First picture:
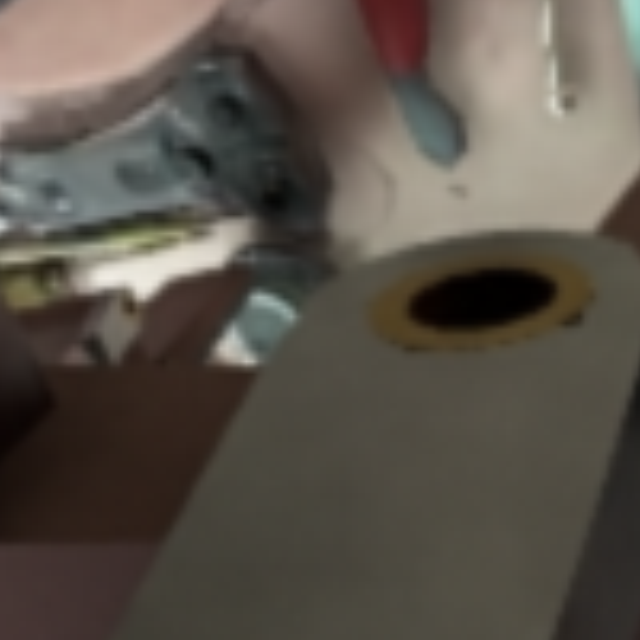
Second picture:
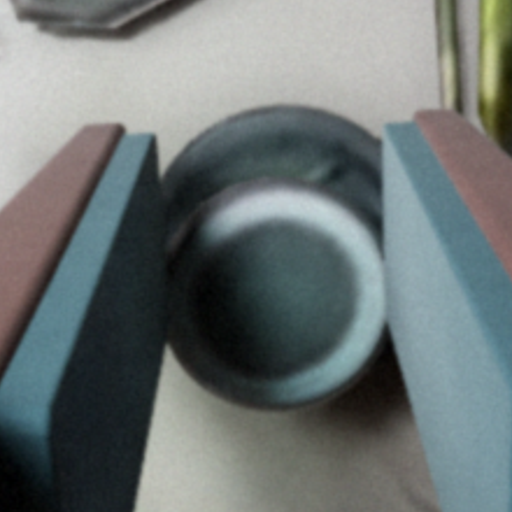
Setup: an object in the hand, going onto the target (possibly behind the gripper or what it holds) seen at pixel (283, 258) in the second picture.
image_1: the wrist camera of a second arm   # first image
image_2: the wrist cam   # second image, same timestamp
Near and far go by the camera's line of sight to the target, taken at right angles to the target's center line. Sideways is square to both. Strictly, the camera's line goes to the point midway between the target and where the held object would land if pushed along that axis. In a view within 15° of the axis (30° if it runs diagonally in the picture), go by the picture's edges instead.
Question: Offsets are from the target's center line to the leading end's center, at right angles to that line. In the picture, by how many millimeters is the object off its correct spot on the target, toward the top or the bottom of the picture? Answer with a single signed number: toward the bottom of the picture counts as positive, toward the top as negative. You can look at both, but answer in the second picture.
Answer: +1.6 mm

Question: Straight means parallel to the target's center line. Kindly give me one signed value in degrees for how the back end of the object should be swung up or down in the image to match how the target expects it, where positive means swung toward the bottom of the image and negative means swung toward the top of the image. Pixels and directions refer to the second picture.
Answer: +5.7°
